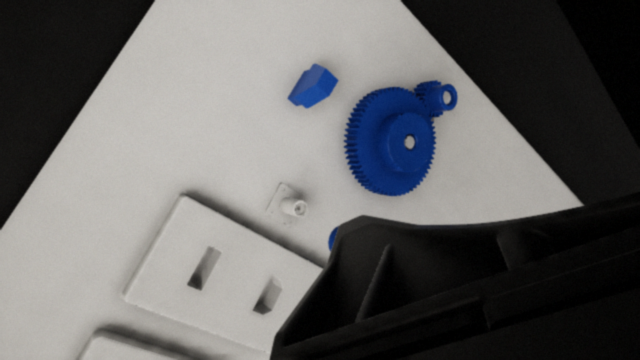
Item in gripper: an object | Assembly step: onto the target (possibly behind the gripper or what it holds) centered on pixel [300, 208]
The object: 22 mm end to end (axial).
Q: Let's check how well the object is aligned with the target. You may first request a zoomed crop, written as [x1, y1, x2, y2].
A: [270, 160, 380, 270]
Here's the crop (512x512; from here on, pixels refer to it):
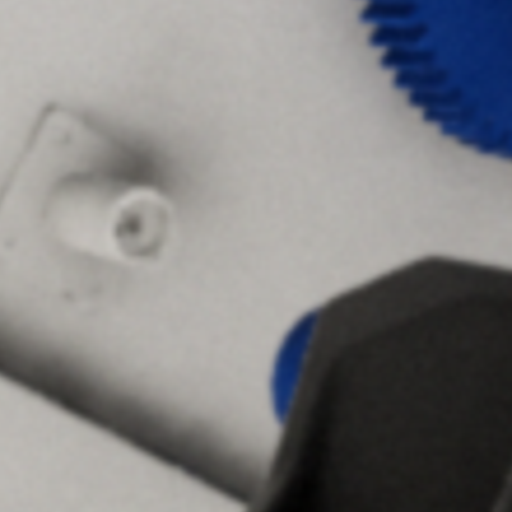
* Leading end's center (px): [332, 377]
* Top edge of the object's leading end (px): [352, 302]
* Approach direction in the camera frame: [-0.53, -0.07, 0.84]
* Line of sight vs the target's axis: 31 degrees
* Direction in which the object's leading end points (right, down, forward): [-0.55, -0.04, 0.83]
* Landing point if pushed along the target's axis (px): [157, 318]
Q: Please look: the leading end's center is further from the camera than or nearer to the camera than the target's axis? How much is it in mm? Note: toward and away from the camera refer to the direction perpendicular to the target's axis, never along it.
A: Further, 4.8 mm
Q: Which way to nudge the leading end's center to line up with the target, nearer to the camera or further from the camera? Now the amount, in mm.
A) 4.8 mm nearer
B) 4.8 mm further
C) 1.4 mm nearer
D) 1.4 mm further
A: A
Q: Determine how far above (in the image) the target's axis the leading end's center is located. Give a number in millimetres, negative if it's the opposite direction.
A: -8.8
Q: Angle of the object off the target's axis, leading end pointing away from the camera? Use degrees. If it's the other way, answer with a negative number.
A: -1
